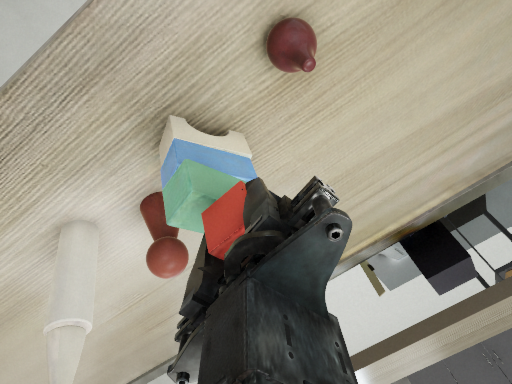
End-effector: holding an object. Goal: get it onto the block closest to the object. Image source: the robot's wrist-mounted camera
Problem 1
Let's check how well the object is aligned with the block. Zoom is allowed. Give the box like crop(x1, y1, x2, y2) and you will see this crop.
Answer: crop(70, 70, 330, 330)
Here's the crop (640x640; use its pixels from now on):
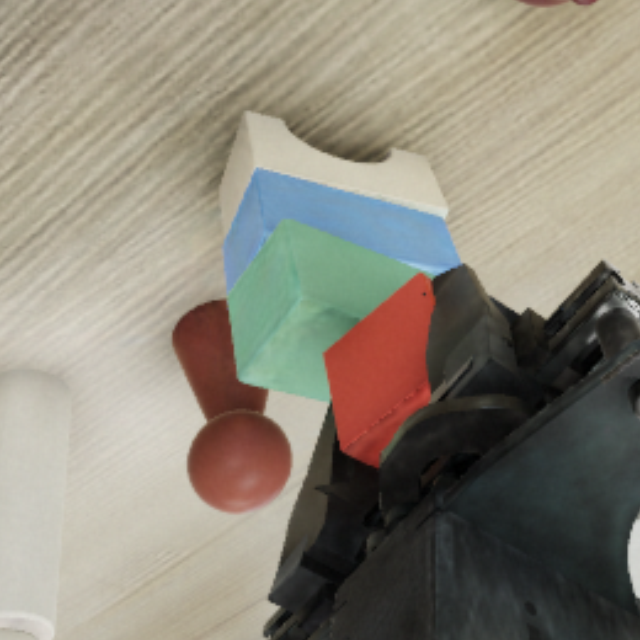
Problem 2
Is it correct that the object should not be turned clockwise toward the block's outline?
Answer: Yes
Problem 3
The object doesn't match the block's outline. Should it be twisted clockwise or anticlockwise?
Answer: anticlockwise
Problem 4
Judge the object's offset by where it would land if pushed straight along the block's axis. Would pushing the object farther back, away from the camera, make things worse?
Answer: No
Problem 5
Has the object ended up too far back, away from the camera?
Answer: No
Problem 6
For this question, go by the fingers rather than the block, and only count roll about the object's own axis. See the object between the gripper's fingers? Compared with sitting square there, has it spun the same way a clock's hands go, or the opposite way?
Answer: It has spun the same way as a clock's hands, by 9°.
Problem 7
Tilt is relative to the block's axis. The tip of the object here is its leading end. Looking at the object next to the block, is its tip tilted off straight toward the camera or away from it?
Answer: Its tip is tilted off away from the camera.
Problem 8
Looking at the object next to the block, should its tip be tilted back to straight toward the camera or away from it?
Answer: Its tip should be tilted back toward the camera.
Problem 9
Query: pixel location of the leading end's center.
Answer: (414, 341)
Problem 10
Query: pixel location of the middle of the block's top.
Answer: (372, 372)
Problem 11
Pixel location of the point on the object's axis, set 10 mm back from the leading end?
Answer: (423, 370)
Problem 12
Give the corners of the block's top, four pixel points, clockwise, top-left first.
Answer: (301, 297), (496, 362), (429, 431), (235, 383)
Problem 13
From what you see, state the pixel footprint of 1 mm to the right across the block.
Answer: 4.2
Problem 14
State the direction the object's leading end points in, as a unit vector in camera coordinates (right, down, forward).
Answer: [-0.25, -0.59, 0.76]
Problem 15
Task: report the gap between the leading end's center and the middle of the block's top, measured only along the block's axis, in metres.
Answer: 0.0052 m
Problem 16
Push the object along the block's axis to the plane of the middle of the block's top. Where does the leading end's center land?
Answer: (408, 325)
